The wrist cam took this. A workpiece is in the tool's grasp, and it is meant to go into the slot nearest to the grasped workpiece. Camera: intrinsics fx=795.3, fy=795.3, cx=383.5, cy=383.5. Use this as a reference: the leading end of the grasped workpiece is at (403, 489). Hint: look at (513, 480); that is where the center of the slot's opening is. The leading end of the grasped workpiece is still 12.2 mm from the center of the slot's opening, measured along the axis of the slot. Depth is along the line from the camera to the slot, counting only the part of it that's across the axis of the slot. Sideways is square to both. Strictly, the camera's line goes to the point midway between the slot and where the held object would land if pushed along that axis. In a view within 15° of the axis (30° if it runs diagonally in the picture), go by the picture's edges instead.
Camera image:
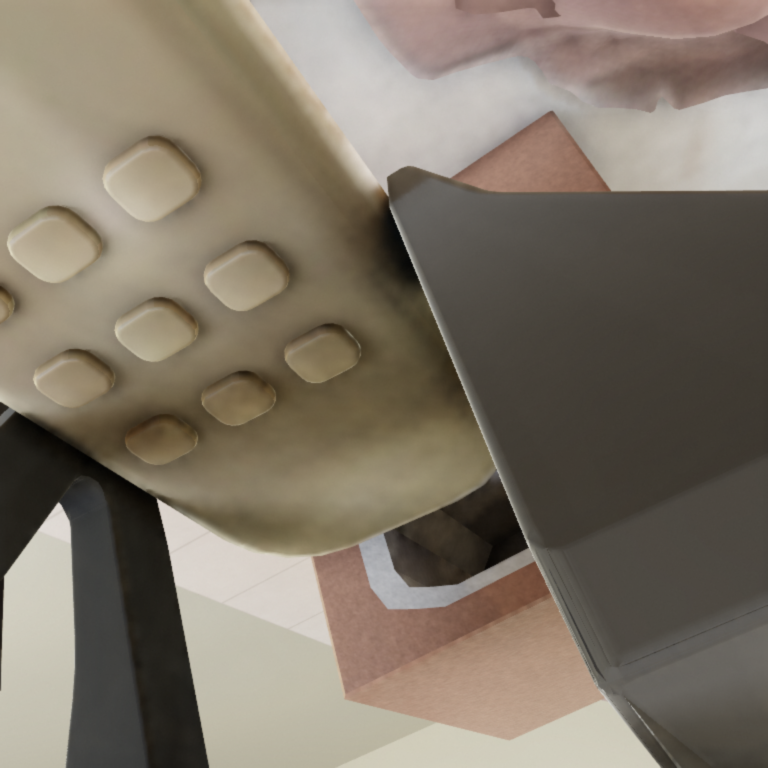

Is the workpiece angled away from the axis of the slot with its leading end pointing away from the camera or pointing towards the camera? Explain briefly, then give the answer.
If it were straight, the workpiece would be seen about 36° from end-on
It's seen about 43° from end-on
Its tail end leans 43 - 36 = 7° away from the camera, so its leading end points towards the camera
Final answer: towards

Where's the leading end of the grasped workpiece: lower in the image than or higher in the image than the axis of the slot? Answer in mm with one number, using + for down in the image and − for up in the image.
10.8

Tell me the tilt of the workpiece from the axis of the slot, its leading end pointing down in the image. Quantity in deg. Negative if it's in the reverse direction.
5

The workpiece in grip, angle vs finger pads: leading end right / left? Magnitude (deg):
5 deg right

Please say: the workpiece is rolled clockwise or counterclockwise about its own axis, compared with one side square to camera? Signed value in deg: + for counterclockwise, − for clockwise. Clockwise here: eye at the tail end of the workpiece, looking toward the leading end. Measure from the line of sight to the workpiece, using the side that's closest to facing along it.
-31

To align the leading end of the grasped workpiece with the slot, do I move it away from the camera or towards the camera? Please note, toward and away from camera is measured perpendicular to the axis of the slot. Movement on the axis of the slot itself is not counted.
towards

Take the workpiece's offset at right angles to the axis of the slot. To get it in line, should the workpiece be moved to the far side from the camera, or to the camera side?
To the camera side, 6.1 mm.

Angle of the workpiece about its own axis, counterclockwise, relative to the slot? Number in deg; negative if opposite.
-5

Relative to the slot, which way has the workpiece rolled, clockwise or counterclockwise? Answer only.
clockwise

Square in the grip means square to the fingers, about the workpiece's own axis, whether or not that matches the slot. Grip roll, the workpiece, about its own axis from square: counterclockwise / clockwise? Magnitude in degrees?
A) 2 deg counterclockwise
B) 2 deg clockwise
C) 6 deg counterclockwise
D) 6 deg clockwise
D
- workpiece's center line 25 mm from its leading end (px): (298, 393)
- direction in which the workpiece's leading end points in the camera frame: [0.52, 0.55, 0.66]
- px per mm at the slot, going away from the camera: 6.0
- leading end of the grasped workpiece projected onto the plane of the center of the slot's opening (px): (441, 516)
